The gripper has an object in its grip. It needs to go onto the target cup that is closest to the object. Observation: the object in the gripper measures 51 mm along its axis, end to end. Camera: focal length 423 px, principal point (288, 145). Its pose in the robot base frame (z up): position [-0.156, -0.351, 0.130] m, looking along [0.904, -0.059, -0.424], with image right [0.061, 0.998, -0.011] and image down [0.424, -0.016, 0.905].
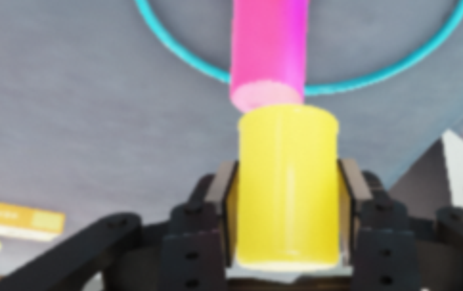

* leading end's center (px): (288, 126)
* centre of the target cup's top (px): (267, 102)
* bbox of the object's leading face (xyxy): [239, 103, 337, 144]
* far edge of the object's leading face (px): (286, 144)
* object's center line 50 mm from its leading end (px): (287, 262)
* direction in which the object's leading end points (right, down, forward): [0.00, -0.93, 0.36]
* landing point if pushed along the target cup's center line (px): (288, 104)

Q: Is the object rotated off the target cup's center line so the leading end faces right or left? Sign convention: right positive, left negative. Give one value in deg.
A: -1

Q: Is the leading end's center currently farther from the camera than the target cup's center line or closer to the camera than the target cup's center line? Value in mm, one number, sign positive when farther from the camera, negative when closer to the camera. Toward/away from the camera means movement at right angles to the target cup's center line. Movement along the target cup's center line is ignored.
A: 1.3

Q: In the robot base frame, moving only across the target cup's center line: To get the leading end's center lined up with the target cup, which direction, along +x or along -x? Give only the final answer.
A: -x

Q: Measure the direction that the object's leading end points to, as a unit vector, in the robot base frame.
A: [-0.07, 0.00, -1.00]

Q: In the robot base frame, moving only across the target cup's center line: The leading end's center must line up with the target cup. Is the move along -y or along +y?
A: -y

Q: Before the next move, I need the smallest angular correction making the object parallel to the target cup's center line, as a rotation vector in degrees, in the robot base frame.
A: [0, -4, 0]

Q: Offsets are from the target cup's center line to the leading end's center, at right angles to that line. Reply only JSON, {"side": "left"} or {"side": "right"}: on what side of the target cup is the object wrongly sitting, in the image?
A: {"side": "right"}

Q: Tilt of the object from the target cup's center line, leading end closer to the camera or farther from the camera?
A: closer
